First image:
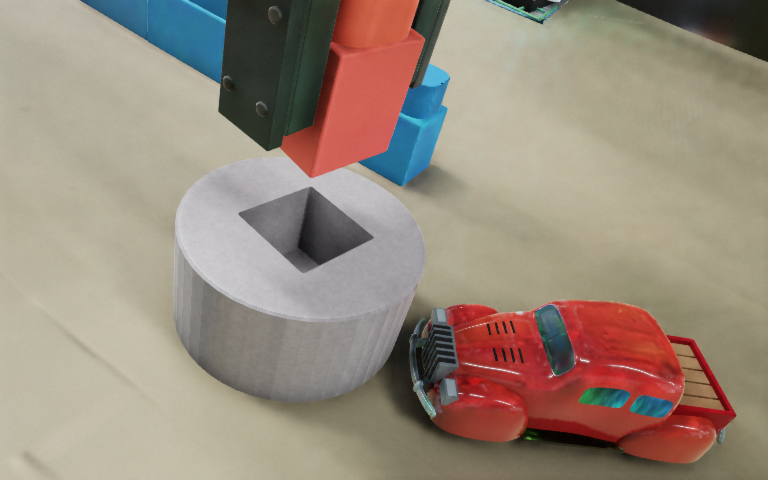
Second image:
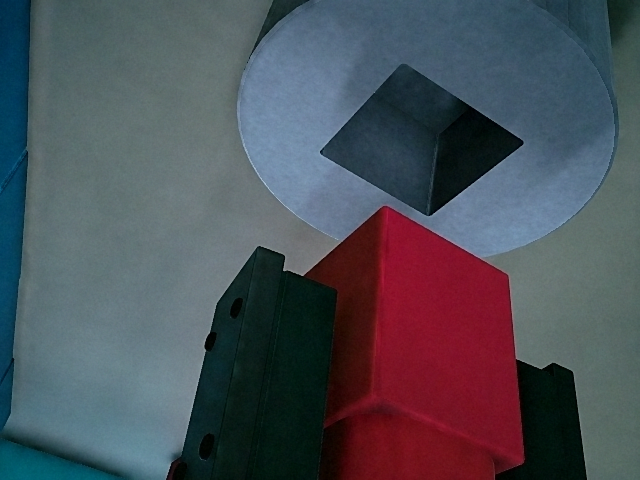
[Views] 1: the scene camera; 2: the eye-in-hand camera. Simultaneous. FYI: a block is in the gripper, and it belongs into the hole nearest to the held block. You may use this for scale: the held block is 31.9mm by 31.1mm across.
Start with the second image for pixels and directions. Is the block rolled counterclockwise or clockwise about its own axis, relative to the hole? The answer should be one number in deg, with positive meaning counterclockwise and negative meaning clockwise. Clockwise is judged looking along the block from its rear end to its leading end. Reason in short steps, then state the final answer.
Across its leading end, its midline runs from x=334, y=247 to x=455, y=311
Matched to the hole, that would run from x=332, y=249 to x=457, y=309
So it's rolled about 2° clockwise
=> -2

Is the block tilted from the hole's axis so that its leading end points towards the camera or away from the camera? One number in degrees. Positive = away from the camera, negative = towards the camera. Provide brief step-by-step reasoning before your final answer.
Leading end at x=397, y=280
30 mm back along its center line: x=391, y=415
If it were straight, that would be at x=375, y=416
The difference has a component of 3.7 px towards the camera
At about 2.47 px/mm, that's 3.7 / 2.47 = 1.5 mm
Its rear end leans asin(1.5 / 30) = 3° that way, so its leading end points away from the camera
=> +3

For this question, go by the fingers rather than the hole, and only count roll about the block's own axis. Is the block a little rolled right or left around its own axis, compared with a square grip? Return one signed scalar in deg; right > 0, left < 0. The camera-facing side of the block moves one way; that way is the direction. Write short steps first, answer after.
Across its leading end, its midline runs from x=334, y=247 to x=455, y=311
Square in the fingers, that would run from x=329, y=252 to x=461, y=306
So it's rolled about 7° right
=> +7

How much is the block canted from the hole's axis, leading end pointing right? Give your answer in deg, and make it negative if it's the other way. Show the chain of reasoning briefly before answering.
Leading end at x=397, y=280
30 mm back along its center line: x=391, y=415
If it were straight, that would be at x=375, y=416
The difference has a component of 15.1 px right
At about 5.74 px/mm, that's 15.1 / 5.74 = 2.6 mm
Its rear end leans asin(2.6 / 30) = 5° that way, so its leading end points left
=> -5

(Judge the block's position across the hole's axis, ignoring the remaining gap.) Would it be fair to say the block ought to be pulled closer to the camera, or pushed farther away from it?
pulled

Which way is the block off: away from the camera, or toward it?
away
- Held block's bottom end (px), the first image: x=318, y=133
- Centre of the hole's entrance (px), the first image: x=307, y=225
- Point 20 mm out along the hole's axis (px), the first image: x=317, y=179
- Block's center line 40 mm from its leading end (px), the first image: x=348, y=10
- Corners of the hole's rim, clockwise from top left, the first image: x=236, y=213, x=311, y=185, x=375, y=237, x=302, y=274
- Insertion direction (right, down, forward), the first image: [-0.24, 0.75, 0.62]
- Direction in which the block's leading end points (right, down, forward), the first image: [-0.27, 0.68, 0.68]
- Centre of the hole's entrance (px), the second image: x=417, y=148
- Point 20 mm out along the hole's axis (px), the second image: x=407, y=212
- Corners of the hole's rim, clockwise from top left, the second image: x=402, y=61, x=525, y=142, x=428, y=217, x=318, y=153
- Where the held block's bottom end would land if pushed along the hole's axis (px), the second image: x=416, y=155
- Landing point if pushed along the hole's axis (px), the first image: x=300, y=223

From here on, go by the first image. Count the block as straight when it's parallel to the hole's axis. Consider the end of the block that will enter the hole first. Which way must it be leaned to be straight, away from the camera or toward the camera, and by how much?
Toward the camera, 5°

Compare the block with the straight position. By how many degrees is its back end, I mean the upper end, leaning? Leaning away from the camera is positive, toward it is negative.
-5°
